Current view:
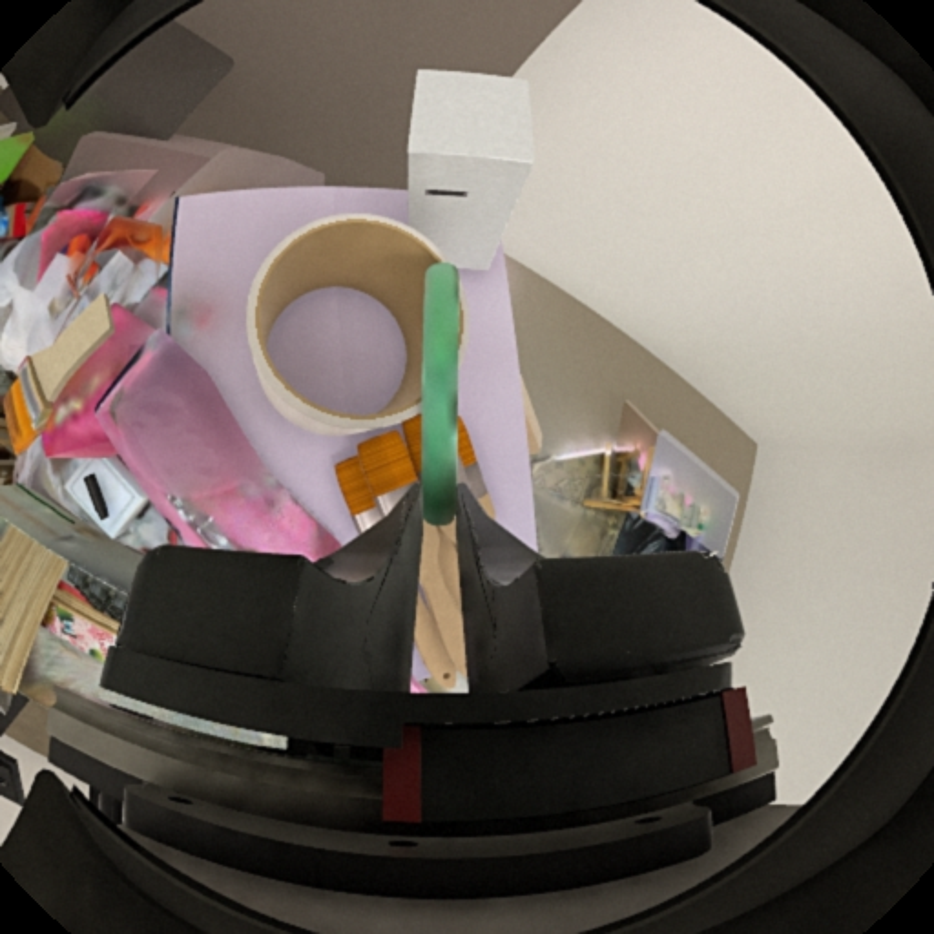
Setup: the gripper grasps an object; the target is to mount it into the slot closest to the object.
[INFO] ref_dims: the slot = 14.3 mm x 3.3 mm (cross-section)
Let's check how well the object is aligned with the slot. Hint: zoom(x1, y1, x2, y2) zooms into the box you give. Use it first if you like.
zoom(310, 130, 590, 410)
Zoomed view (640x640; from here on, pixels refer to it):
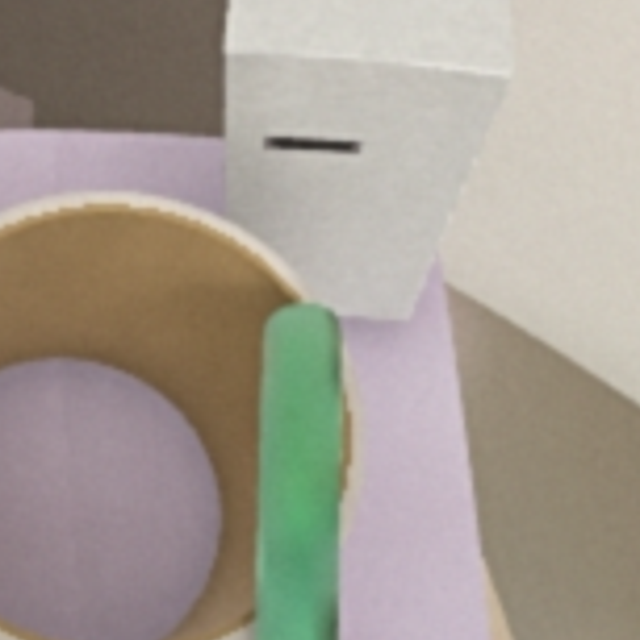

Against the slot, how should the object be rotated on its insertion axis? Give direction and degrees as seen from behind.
Clockwise 13.6°

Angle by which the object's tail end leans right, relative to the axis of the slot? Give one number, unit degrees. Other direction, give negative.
0.5

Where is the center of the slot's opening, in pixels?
[312, 144]

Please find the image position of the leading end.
[303, 305]

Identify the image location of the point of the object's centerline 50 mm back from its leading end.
[297, 594]

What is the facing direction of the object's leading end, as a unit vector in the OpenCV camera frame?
[0.01, -1.00, -0.06]

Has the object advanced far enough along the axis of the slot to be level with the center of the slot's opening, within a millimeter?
No

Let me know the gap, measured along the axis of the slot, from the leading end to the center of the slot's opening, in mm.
34.3 mm

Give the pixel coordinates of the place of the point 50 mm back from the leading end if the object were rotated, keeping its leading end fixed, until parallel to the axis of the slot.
[295, 593]

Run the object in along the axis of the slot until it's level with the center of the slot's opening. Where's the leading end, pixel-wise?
[310, 144]

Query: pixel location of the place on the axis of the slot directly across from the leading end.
[306, 306]
